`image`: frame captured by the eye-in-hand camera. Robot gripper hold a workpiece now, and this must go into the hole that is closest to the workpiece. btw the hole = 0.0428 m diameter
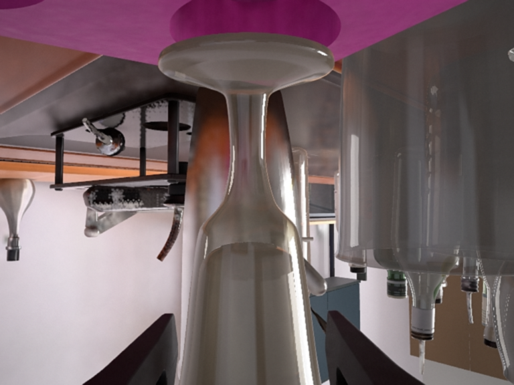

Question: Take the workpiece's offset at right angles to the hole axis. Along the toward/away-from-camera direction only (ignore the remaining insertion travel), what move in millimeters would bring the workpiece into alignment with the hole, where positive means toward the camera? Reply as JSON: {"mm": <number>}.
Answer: {"mm": -5}
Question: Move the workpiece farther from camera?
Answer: Yes
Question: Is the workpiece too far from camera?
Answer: No
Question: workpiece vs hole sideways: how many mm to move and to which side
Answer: 2 mm, right
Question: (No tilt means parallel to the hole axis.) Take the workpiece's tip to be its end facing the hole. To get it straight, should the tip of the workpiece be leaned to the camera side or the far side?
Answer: Lean it 5.8° to the far side.
